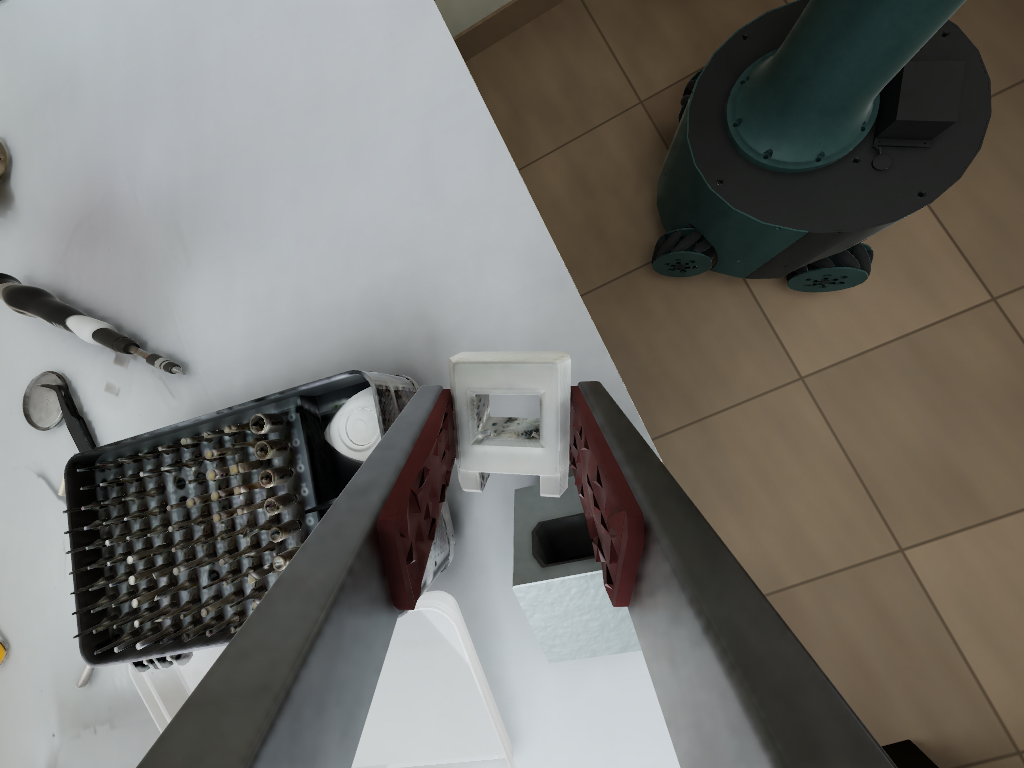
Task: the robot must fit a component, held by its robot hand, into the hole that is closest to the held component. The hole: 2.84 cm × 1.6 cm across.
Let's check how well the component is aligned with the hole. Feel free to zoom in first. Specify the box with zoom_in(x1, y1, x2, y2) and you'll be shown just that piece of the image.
zoom_in(310, 268, 810, 768)
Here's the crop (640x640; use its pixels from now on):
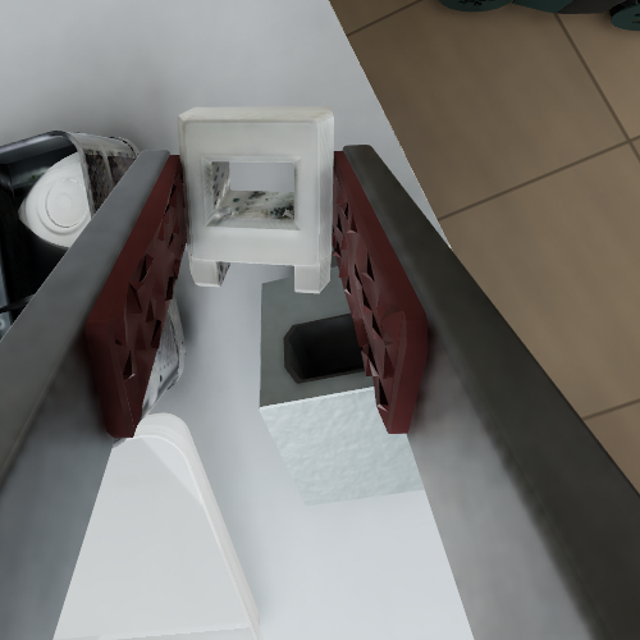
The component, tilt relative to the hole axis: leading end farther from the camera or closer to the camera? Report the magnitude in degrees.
Closer, 7 degrees
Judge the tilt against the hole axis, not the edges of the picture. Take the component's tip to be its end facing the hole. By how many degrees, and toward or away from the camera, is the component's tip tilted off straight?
7 degrees, toward the camera.
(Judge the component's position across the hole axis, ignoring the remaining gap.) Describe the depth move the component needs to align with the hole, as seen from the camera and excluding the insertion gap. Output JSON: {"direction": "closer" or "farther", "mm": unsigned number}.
{"direction": "farther", "mm": 10.6}
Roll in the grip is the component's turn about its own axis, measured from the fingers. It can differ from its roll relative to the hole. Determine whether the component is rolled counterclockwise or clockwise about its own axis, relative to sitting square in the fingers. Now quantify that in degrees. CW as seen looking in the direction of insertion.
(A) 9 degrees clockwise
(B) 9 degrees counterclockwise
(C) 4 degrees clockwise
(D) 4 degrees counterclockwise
A
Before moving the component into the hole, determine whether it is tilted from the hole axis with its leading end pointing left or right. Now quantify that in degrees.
Left, 17 degrees
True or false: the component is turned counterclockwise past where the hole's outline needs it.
False
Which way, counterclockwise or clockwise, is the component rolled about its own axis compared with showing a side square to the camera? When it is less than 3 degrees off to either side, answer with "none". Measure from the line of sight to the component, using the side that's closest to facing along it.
Clockwise
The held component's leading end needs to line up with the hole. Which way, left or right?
Right
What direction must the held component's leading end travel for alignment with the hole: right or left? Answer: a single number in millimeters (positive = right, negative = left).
12.3
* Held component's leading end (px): x=260, y=278
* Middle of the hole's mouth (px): x=342, y=342
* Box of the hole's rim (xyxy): [288, 310, 401, 379]
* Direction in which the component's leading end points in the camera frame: [0.03, 0.97, 0.25]
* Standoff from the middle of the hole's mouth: 37.5 mm
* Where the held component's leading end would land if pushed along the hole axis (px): x=308, y=397
